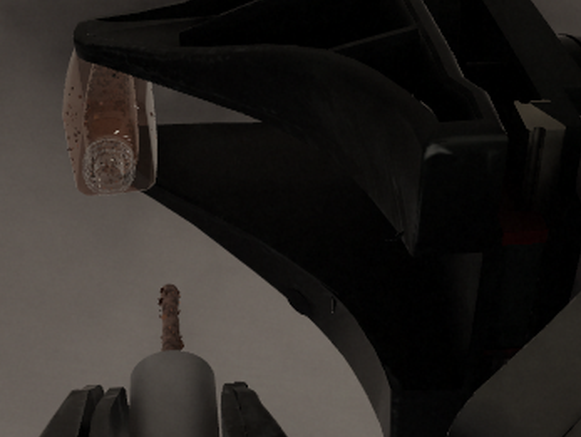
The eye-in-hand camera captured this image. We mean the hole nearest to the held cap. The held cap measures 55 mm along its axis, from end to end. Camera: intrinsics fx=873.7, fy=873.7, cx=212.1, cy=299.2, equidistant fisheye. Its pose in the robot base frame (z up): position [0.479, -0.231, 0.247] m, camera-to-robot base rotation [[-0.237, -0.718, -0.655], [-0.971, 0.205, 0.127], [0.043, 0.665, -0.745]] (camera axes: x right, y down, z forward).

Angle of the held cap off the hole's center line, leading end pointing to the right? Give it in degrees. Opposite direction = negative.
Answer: -1
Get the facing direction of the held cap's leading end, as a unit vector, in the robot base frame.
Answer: [-0.02, 0.02, -1.00]
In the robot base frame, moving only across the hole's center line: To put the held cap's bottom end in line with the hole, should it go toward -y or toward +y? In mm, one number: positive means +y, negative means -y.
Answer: +11.9
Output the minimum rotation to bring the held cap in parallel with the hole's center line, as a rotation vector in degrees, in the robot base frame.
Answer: [-1, -1, 0]
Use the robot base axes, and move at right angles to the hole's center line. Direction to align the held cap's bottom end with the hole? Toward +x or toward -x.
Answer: +x
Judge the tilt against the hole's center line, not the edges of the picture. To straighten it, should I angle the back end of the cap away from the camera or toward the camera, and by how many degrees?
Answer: Away from the camera, 2 degrees
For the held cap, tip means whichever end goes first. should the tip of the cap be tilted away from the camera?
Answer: no
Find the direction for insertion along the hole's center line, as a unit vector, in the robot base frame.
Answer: [0.00, 0.00, -1.00]
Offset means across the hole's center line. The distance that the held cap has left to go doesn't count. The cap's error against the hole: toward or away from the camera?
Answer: Away
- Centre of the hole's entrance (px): (108, 177)
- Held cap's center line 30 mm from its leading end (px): (172, 402)
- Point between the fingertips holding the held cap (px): (169, 339)
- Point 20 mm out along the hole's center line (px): (103, 231)
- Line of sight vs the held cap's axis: 40 deg
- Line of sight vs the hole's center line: 34 deg
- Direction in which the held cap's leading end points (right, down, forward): [-0.06, -0.64, 0.76]
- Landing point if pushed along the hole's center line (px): (168, 191)
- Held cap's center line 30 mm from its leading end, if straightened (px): (170, 406)
